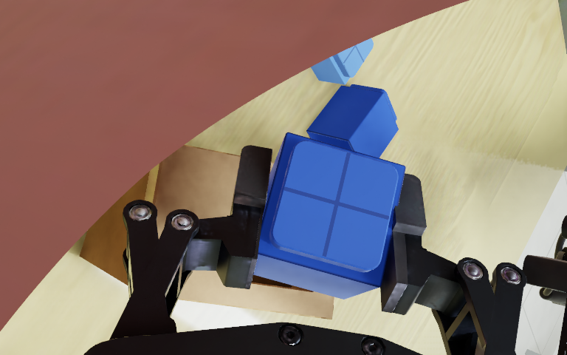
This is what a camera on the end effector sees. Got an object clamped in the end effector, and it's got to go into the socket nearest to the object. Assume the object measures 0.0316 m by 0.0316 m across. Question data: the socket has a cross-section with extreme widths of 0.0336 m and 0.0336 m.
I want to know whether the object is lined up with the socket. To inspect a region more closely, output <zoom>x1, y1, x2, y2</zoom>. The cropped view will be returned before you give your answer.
<zoom>130, 45, 440, 355</zoom>
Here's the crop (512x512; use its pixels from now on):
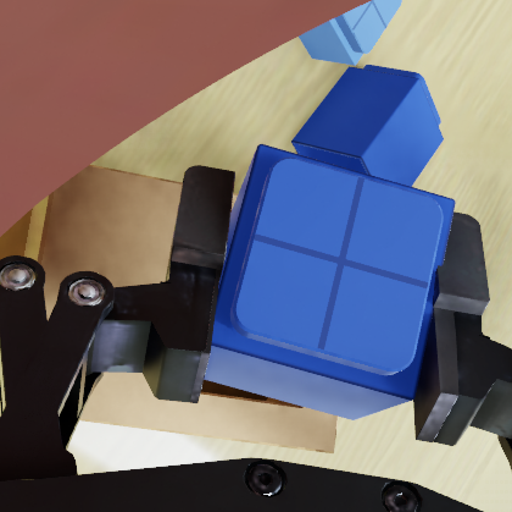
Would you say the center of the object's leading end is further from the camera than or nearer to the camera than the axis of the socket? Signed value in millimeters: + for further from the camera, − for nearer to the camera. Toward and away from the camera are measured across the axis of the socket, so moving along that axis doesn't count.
0
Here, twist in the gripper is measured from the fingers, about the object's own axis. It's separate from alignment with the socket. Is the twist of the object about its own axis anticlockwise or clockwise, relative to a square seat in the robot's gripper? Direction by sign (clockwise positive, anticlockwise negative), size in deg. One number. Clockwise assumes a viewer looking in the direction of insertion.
6
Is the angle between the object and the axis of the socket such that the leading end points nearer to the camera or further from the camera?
Further
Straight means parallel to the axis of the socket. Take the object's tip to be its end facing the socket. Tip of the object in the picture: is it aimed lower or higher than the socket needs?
lower
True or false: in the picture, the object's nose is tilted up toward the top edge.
False
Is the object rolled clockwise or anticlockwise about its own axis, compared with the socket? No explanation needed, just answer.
Clockwise
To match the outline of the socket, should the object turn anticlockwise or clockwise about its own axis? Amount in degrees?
Anticlockwise, 8 degrees
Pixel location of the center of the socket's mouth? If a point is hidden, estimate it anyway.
(241, 319)
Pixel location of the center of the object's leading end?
(292, 313)
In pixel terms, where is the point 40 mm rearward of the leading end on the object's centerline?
(337, 266)
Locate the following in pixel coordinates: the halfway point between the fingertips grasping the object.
(321, 241)
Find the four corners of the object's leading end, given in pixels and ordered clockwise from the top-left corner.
(231, 209), (393, 255), (356, 421), (186, 374)
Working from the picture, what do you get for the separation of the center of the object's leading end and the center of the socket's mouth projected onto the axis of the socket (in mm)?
34 mm
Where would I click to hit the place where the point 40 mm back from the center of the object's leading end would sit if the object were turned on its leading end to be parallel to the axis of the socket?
(383, 308)
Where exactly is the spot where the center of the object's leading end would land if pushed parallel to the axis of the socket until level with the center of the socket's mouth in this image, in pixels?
(241, 316)
